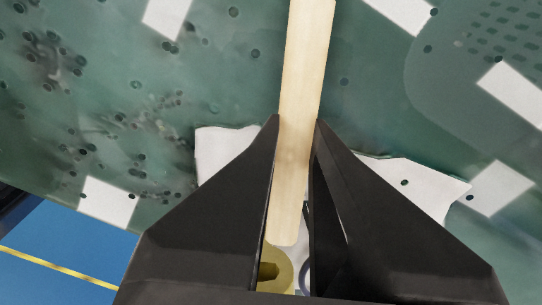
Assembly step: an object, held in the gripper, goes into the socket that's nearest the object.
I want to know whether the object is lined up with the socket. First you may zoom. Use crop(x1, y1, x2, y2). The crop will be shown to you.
crop(210, 130, 380, 300)
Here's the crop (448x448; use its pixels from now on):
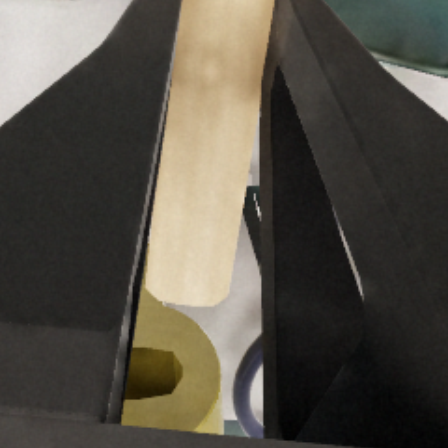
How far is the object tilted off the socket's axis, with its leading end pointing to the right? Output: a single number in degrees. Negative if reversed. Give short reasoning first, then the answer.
Leading end at (185, 295)
50 mm back along its center line: (221, 35)
If it were straight, that would be at (167, 59)
The difference has a component of 60.3 px to the right
At about 6.7 px/mm, that's 60.3 / 6.7 = 9.0 mm
Its back end leans asin(9.0 / 50) = 10° that way, so its leading end points to the left
Final answer: -10
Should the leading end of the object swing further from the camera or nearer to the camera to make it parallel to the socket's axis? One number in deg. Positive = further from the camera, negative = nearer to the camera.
9
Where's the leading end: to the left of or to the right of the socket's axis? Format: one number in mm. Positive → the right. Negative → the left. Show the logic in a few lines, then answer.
Leading end at (185, 295), socket at (130, 372)
Gap along the axis ≈ 24.1 mm
Pushed straight in, it lands at (192, 379)
Its miss has a component of 60.3 px to the right
Scale that way ≈ 5.08 px/mm
Offset = 60.3 / 5.08 = 11.9 mm
Final answer: 11.9
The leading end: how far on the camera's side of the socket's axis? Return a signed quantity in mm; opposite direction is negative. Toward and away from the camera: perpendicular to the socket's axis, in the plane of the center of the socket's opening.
3.4
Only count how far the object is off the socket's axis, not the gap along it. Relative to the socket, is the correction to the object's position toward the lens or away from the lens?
Away from the lens
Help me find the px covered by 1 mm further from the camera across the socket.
4.4
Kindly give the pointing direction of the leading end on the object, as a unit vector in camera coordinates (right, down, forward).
[-0.10, 0.92, 0.38]
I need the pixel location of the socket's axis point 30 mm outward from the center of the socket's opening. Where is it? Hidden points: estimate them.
(115, 266)
